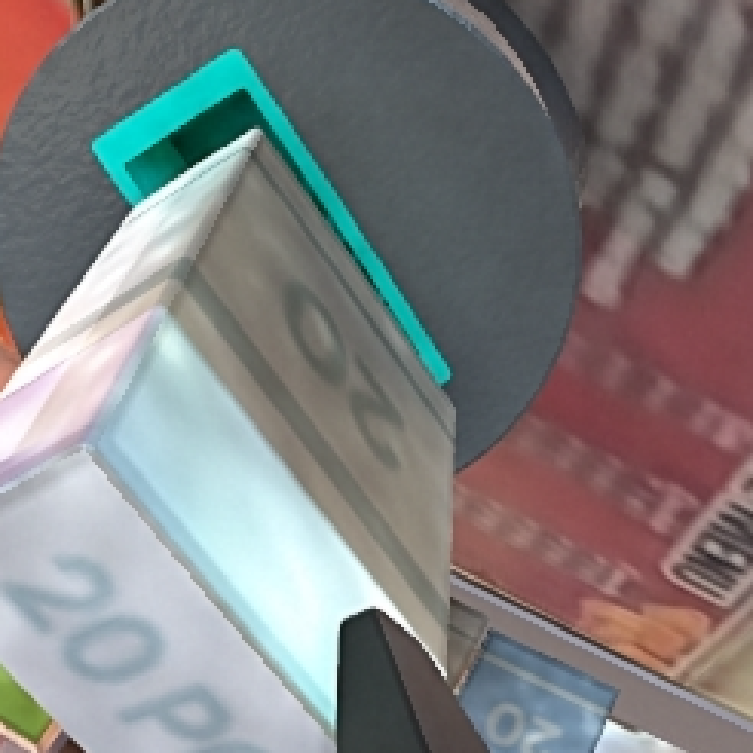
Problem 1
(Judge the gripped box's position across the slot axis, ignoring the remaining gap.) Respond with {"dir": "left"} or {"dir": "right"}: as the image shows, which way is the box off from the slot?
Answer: {"dir": "right"}

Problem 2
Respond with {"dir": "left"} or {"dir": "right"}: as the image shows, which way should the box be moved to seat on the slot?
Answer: {"dir": "left"}

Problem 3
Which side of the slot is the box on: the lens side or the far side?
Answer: the lens side

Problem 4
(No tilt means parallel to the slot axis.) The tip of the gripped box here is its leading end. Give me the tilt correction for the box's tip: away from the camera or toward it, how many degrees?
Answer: Away from the camera, 3.4°

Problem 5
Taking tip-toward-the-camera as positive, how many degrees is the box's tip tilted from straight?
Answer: 3.4 degrees

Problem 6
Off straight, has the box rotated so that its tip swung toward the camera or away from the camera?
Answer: Toward the camera
